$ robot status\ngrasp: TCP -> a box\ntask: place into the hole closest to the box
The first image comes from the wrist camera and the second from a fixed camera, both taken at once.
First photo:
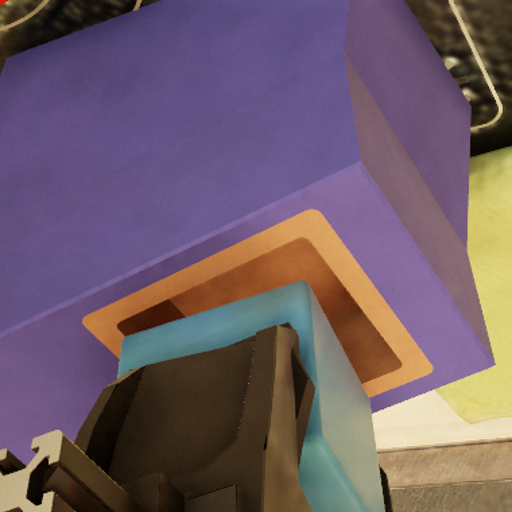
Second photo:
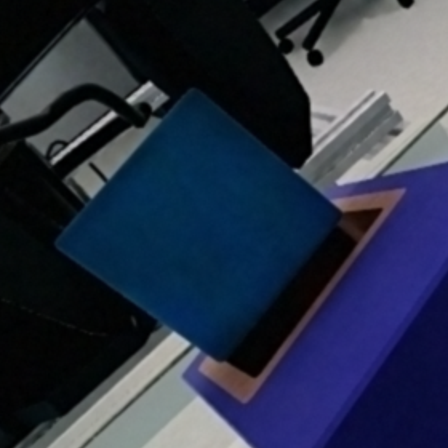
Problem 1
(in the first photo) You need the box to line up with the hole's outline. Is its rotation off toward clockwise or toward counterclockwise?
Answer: It's off toward clockwise.

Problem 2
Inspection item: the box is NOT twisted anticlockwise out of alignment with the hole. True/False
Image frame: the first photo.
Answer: True

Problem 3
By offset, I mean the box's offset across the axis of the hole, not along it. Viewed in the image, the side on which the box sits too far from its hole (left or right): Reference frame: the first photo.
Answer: Left

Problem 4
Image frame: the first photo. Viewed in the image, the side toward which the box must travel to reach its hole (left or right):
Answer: Right
